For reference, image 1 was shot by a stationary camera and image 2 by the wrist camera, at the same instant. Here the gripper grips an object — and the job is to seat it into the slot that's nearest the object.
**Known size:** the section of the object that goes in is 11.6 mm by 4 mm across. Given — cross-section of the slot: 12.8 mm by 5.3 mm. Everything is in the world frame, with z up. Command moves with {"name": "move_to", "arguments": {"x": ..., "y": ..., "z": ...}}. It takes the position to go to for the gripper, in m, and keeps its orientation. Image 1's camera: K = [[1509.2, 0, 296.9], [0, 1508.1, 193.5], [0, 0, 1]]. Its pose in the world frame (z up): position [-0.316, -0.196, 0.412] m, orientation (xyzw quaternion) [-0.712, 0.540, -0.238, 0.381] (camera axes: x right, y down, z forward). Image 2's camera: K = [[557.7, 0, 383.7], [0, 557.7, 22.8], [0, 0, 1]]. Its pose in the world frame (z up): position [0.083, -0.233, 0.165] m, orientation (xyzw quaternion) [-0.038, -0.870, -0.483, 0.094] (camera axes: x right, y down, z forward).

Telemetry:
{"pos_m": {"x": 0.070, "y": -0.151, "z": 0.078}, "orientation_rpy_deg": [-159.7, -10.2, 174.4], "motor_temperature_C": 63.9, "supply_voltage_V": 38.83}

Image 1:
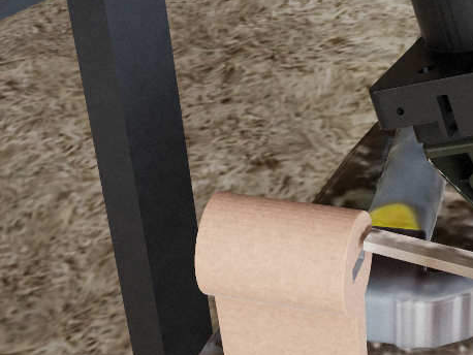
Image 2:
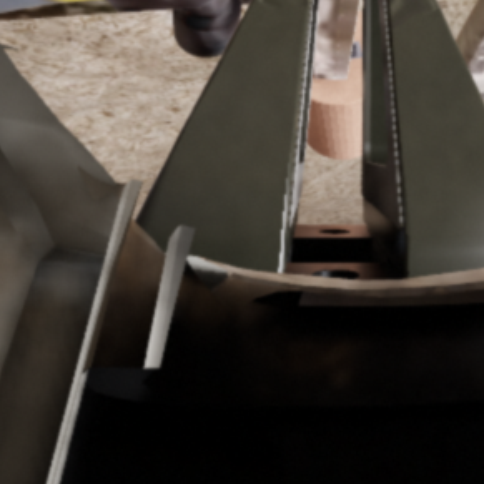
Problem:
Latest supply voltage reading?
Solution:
38.83 V
